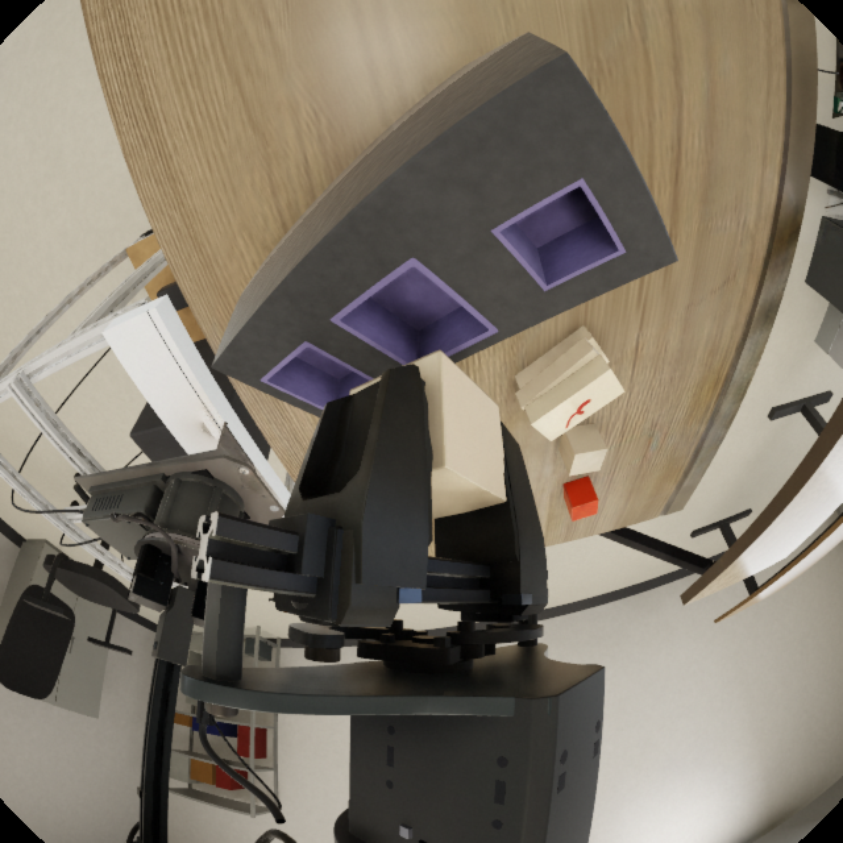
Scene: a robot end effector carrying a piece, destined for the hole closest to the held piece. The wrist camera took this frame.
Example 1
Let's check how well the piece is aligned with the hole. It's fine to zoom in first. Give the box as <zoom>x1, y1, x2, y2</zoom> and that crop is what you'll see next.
<zoom>300, 190, 590, 480</zoom>
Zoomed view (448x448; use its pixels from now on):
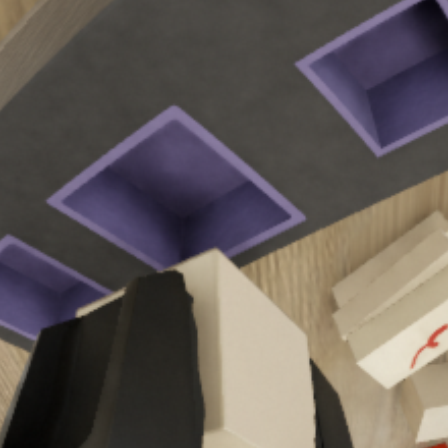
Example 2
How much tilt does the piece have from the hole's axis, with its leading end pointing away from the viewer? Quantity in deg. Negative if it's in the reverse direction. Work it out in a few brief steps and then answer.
If it were straight, the piece would be seen about 59° from end-on
It's seen about 57° from end-on
Its tail end leans 59 - 57 = 2° toward the viewer, so its leading end points away from the viewer
So: 2
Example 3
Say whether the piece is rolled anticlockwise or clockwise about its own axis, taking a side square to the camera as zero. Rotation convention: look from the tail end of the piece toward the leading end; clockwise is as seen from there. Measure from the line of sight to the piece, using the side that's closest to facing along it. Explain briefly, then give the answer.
Across its leading end, its midline runs from (132, 343) to (266, 291)
Square to the camera, that would run from (113, 320) to (276, 318)
So it's rolled about 35° anticlockwise
So: anticlockwise
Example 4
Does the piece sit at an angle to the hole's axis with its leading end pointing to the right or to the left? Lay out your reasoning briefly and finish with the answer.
Leading end at (195, 319)
10 mm back along its center line: (196, 370)
If it were straight, that would be at (193, 370)
The difference has a component of 2.9 px to the right
At about 6.04 px/mm, that's 2.9 / 6.04 = 0.5 mm
Its tail end leans asin(0.5 / 10) = 3° that way, so its leading end points to the left
So: left
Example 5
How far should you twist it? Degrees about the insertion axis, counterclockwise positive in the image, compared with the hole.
+8
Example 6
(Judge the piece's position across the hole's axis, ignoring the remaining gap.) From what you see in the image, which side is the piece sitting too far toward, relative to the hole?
The right
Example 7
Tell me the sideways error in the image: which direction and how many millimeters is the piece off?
Right, 4.6 mm
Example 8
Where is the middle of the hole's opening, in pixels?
(176, 207)
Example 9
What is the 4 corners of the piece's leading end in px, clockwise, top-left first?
(75, 307), (215, 242), (307, 331), (180, 374)
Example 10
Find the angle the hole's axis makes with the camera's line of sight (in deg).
48°
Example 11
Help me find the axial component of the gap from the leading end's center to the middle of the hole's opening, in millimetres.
25.9 mm
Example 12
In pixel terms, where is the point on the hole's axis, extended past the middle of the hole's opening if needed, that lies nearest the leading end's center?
(168, 318)
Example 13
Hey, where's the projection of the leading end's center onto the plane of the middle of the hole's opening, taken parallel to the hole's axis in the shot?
(200, 207)
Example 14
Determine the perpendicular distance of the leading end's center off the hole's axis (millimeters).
4.6 mm
